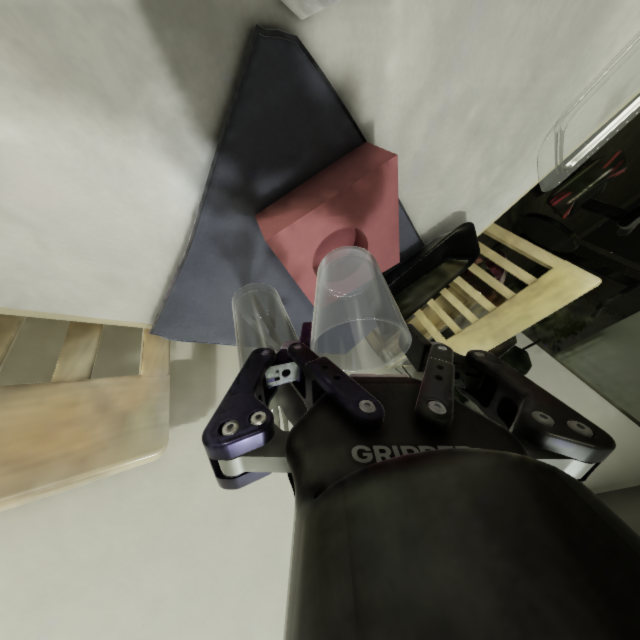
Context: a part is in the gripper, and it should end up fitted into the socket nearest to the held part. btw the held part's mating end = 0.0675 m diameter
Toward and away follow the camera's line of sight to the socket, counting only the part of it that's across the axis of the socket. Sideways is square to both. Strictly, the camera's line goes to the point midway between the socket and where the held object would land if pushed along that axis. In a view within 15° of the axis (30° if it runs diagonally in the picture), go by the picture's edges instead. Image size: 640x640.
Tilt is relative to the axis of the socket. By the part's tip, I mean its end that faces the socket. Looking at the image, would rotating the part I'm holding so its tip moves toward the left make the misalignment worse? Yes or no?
No

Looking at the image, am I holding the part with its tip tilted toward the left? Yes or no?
No

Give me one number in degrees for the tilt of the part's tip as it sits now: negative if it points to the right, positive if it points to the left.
-16°

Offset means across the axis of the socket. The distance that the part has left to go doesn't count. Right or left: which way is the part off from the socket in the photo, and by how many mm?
Left, 4.5 mm

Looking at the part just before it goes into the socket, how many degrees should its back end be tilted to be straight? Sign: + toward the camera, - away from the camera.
-15°

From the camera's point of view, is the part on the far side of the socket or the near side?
The far side

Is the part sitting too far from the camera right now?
Yes

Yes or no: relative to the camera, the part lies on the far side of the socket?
Yes
